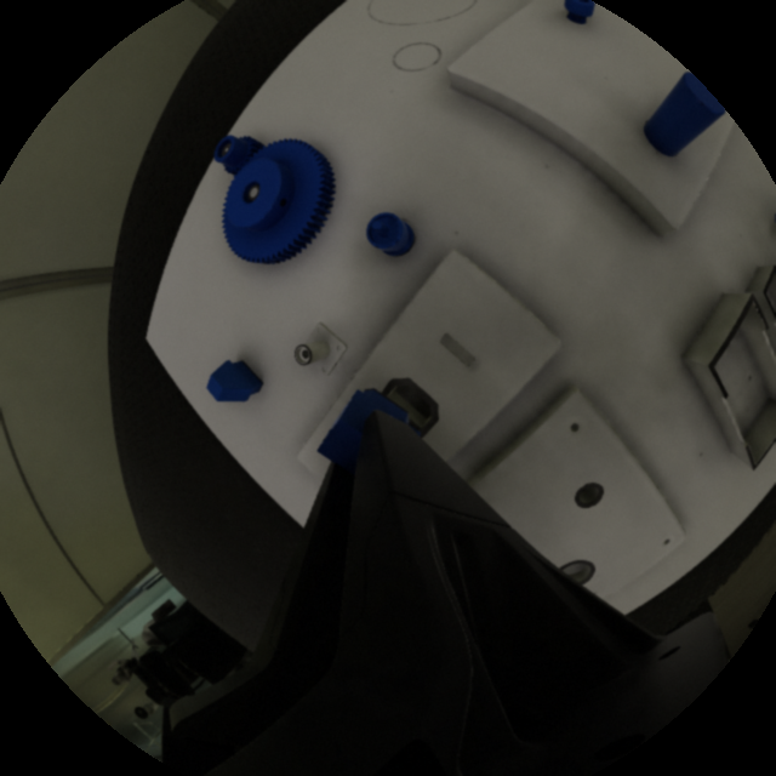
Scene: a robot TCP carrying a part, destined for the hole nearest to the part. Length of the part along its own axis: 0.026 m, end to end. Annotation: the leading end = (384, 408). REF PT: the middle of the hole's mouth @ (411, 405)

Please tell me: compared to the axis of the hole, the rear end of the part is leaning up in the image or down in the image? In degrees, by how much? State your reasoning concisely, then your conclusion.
Leading end at (384, 408)
10 mm back along its center line: (378, 425)
If it were straight, that would be at (372, 420)
The difference has a component of 5.0 px down in the image
At about 3.31 px/mm, that's 5.0 / 3.31 = 1.5 mm
Its rear end leans asin(1.5 / 10) = 9° that way, so its leading end points up in the image
Answer: 9° down

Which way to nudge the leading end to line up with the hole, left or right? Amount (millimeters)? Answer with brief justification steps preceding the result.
Leading end at (384, 408), hole at (411, 405)
Gap along the axis ≈ 22.4 mm
Pushed straight in, it lands at (404, 390)
Its miss has a component of 7.1 px left
Scale that way ≈ 2.56 px/mm
Offset = 7.1 / 2.56 = 2.8 mm
Answer: 2.8 mm right

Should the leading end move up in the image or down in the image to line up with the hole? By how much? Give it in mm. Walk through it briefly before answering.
Leading end at (384, 408), hole at (411, 405)
Gap along the axis ≈ 22.4 mm
Pushed straight in, it lands at (404, 390)
Its miss has a component of 13.9 px up in the image
Scale that way ≈ 2.53 px/mm
Offset = 13.9 / 2.53 = 5.5 mm
Answer: 5.5 mm down

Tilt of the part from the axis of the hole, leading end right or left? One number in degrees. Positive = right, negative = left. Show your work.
Leading end at (384, 408)
10 mm back along its center line: (378, 425)
If it were straight, that would be at (372, 420)
The difference has a component of 5.6 px right
At about 3.36 px/mm, that's 5.6 / 3.36 = 1.7 mm
Its rear end leans asin(1.7 / 10) = 10° that way, so its leading end points left
Answer: -10
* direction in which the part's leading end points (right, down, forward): [0.16, -0.40, 0.90]
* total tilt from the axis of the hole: 13°
